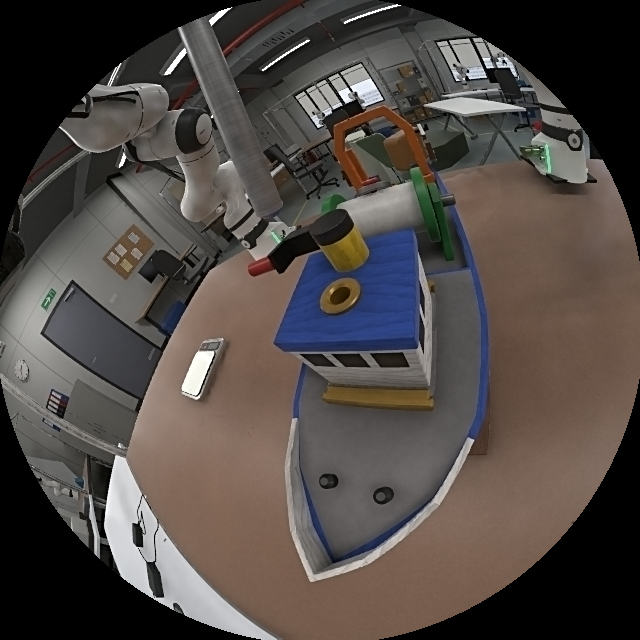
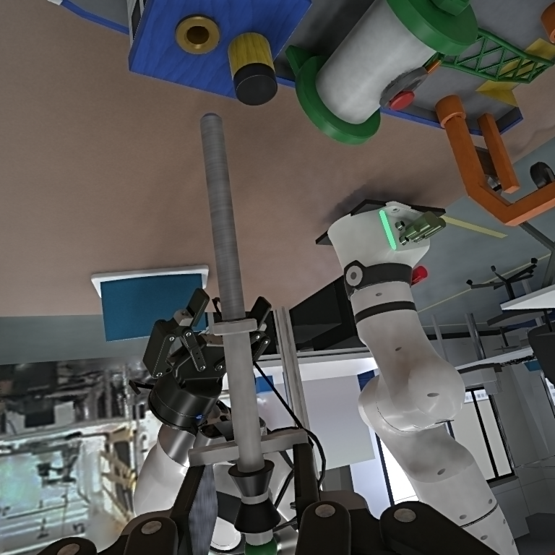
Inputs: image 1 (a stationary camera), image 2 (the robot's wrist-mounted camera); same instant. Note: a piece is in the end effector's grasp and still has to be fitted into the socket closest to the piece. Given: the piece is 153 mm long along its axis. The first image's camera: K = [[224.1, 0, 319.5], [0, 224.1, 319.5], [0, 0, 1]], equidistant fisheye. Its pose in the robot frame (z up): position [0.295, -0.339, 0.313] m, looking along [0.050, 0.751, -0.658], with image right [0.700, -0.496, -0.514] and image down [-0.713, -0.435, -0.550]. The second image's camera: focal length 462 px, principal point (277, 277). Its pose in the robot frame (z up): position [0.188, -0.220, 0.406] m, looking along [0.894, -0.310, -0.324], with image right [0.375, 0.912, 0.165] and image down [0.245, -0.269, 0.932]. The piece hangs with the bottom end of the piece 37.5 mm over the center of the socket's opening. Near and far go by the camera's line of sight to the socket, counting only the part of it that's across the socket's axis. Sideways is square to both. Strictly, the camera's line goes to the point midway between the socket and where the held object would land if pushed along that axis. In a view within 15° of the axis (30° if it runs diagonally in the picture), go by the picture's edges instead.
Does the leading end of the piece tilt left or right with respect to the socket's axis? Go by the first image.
Left
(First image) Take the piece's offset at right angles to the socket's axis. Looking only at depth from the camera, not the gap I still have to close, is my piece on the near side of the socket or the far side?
It's on the far side.
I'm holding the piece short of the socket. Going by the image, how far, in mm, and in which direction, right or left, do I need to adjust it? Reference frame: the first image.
1 mm, right
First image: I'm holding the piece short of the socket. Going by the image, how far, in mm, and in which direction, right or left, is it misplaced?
1 mm, left
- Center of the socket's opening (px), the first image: (338, 293)
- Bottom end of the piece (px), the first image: (272, 215)
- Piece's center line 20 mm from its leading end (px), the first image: (245, 152)
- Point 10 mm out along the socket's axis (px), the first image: (325, 275)
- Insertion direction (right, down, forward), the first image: [0.51, 0.55, 0.66]
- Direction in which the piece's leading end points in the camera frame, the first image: [0.26, 0.64, 0.72]
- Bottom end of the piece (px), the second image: (210, 115)
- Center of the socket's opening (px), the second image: (198, 37)
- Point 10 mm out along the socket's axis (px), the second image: (201, 57)
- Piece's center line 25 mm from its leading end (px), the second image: (218, 185)
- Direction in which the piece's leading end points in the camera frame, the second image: [-0.12, -0.99, 0.06]
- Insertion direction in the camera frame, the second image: [-0.16, -0.93, 0.32]
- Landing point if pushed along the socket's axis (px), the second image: (198, 33)
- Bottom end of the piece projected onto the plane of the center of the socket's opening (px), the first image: (335, 295)
